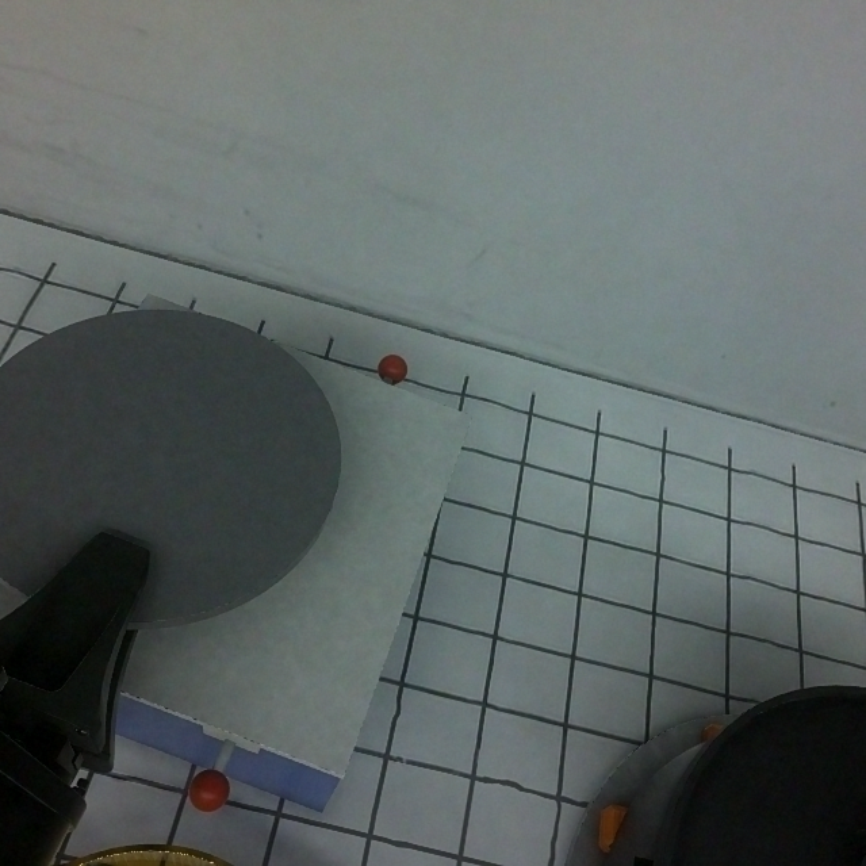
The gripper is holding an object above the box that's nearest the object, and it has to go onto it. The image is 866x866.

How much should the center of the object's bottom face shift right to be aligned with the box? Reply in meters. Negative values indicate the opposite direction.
0.0308
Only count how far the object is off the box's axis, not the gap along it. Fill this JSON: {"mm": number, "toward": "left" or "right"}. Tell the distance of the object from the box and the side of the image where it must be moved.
{"mm": 30.8, "toward": "right"}
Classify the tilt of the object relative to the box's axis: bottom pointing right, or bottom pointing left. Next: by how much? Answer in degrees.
Left, 0.5°
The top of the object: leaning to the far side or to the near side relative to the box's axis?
Far side
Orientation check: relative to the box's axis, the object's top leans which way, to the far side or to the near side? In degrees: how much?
Far side, 4.3°
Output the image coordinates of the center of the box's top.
(233, 504)
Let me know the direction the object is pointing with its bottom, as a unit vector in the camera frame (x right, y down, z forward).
[-0.18, 0.57, 0.80]
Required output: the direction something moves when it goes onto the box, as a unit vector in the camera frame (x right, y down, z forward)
[-0.19, 0.51, 0.84]
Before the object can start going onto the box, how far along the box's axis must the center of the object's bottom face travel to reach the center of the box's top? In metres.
0.0383 m
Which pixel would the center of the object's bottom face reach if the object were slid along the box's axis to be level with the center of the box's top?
(162, 499)
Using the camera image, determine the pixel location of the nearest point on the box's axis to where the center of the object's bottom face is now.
(234, 463)
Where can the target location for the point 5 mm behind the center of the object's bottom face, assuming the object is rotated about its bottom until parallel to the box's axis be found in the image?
(155, 451)
